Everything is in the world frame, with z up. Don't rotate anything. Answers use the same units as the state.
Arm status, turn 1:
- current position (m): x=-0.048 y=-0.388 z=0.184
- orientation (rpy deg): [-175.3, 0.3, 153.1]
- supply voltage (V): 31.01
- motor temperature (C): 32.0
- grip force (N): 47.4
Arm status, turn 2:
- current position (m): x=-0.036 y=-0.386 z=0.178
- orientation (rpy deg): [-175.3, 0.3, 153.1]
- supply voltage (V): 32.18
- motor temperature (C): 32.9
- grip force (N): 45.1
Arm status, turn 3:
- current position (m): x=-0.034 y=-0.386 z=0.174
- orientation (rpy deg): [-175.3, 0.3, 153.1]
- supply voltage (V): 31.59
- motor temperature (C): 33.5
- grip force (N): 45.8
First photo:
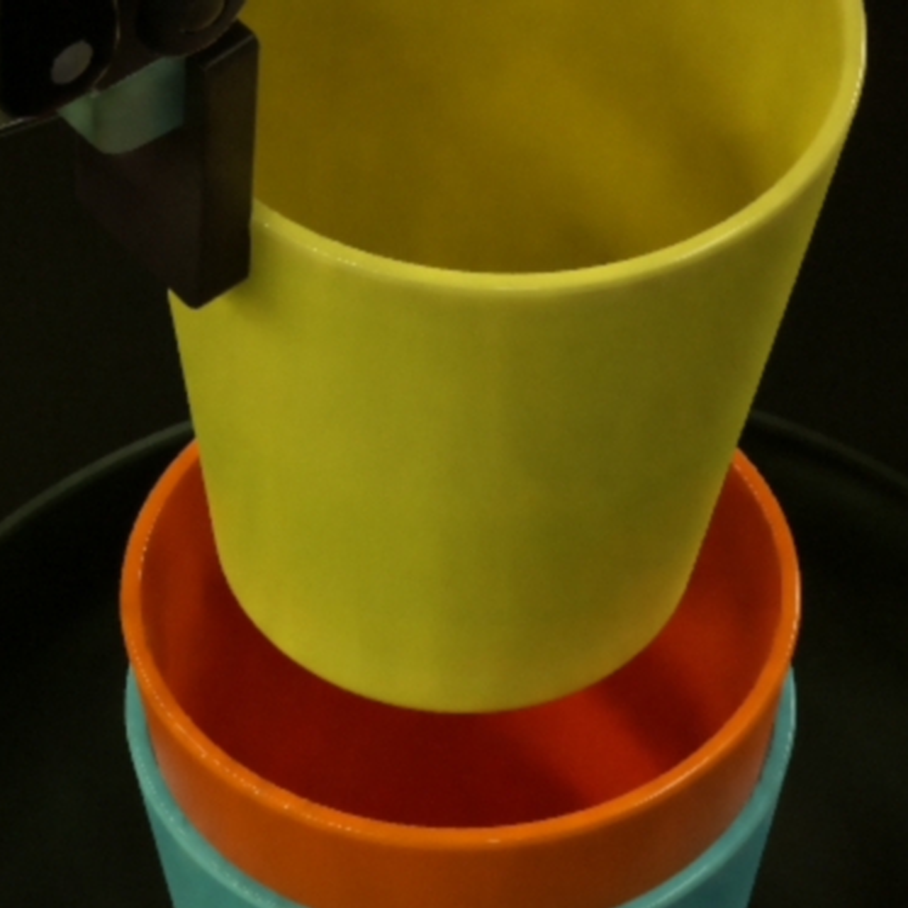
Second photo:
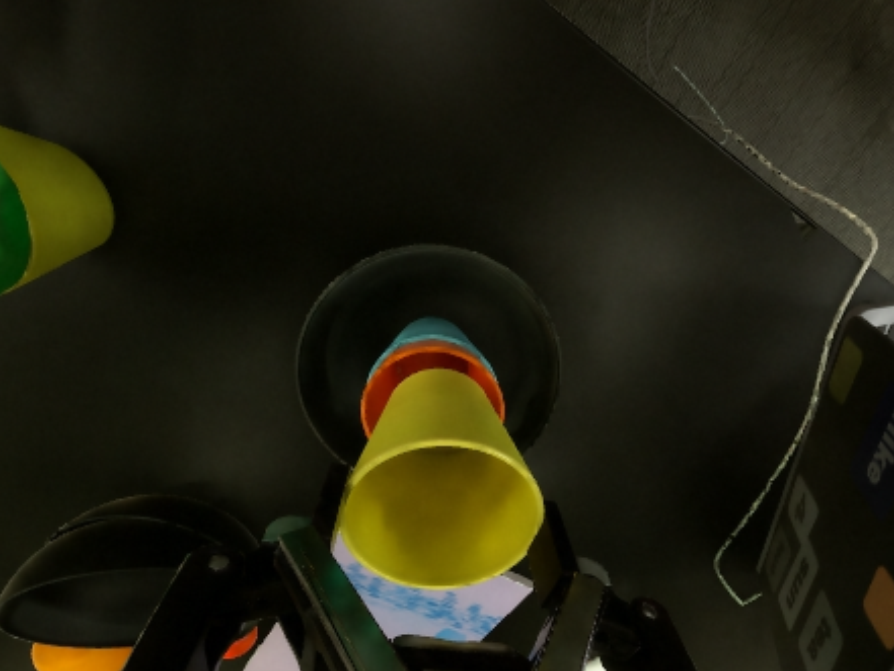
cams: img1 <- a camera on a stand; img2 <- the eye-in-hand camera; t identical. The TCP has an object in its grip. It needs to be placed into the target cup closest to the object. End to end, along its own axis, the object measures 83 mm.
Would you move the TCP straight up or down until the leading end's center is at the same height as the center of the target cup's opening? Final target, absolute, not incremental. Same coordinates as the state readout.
x=-0.034 y=-0.386 z=0.170
